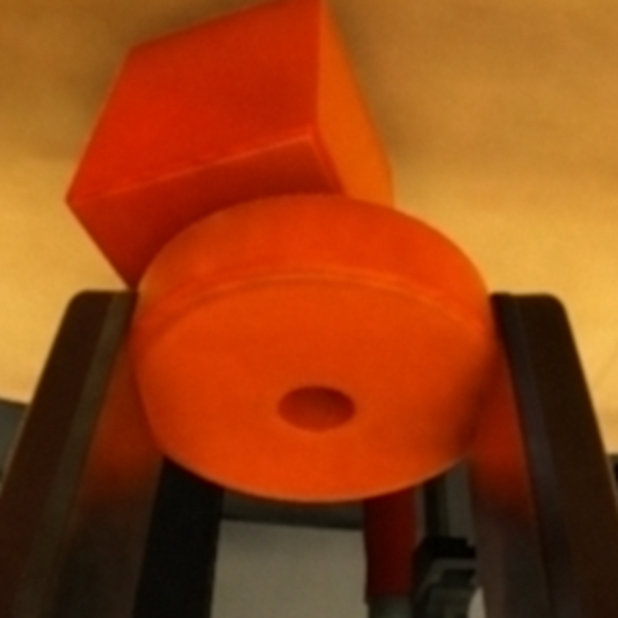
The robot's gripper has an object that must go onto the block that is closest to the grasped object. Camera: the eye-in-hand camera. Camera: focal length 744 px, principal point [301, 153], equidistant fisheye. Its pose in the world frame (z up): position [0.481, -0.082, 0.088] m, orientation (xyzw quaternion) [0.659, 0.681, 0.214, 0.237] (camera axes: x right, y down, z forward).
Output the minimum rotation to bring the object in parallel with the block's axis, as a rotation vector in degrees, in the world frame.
[0, 3, 0]
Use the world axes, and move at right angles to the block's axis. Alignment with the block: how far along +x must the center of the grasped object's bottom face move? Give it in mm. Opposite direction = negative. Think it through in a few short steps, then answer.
Move right ≈ -7.8 mm, along [0.06, 1.00, 0.00]
Move farther from the camera ≈ -1.2 mm, along [1.00, -0.06, 0.00]
x: -7.8 × 0.06 + -1.2 × 1.0 = -1.7 mm
Final answer: -1.7
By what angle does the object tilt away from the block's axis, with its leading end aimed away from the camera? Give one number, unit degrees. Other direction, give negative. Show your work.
Leading end at [314, 332]
10 mm back along its center line: [311, 409]
If it were straight, that would be at [311, 412]
The difference has a component of 3.2 px closer to the camera
At about 5.69 px/mm, that's 3.2 / 5.69 = 0.6 mm
Its tail end leans asin(0.6 / 10) = 3° that way, so its leading end points farther from the camera
Final answer: 3
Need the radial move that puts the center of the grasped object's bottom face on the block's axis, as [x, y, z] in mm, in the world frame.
[-1.6, -7.7, 0.0]
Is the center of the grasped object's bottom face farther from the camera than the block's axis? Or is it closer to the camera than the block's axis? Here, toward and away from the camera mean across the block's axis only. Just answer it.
farther
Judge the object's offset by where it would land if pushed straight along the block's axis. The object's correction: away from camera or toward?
Toward the camera.
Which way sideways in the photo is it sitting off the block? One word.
right
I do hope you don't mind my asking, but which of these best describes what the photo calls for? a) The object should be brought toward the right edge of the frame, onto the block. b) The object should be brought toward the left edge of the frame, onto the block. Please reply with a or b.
b
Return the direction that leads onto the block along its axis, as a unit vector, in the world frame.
[0.00, 0.00, -1.00]
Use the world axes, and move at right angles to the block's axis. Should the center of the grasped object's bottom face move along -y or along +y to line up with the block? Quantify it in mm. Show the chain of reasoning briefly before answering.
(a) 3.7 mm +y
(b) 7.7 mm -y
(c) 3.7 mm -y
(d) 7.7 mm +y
Move right ≈ -7.8 mm, along [0.06, 1.00, 0.00]
Move farther from the camera ≈ -1.2 mm, along [1.00, -0.06, 0.00]
y: -7.8 × 1.0 + -1.2 × -0.06 = -7.7 mm
Final answer: b
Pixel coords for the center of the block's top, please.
[244, 279]
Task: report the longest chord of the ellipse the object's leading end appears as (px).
354
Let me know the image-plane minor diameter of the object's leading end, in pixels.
242
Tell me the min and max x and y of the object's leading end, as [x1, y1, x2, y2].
[137, 189, 491, 433]
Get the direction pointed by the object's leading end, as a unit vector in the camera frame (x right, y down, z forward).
[0.04, -0.56, 0.83]
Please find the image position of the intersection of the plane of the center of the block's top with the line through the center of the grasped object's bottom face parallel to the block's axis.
[315, 292]
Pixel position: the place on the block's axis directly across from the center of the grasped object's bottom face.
[238, 318]
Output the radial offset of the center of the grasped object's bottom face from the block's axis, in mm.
7.9
